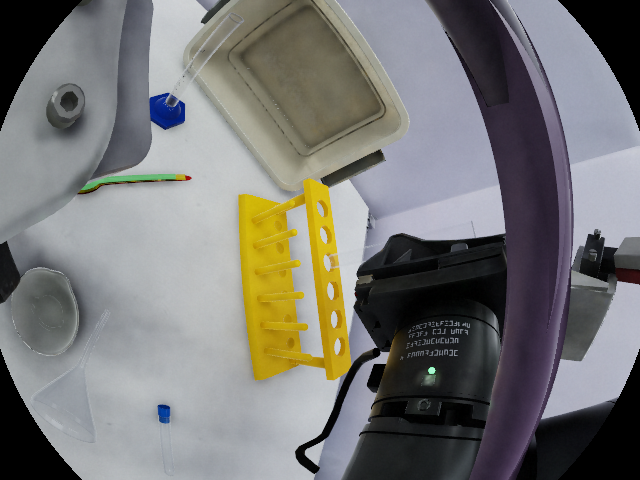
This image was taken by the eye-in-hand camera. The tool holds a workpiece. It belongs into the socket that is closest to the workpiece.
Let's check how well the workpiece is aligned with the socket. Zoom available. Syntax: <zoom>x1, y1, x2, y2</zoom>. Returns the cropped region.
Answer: <zoom>290, 220, 390, 320</zoom>
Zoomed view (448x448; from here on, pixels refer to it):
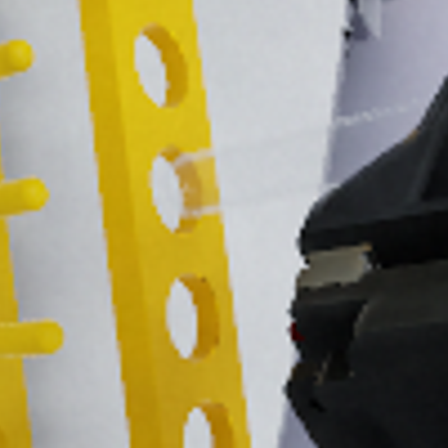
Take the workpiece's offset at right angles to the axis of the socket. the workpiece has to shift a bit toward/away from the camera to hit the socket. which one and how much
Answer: away, 9 mm
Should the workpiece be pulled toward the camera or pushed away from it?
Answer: pushed
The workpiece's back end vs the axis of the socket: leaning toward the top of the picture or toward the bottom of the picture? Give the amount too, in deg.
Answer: 0°
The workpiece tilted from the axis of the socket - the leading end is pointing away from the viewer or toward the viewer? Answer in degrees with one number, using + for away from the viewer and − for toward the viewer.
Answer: 1
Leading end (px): [168, 190]
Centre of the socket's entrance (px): [179, 190]
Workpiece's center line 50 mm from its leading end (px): [353, 151]
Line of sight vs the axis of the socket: 56°
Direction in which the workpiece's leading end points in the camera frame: [-0.78, 0.22, 0.59]
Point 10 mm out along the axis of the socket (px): [212, 183]
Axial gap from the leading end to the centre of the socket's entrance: 3 mm
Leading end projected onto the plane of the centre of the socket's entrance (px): [158, 192]
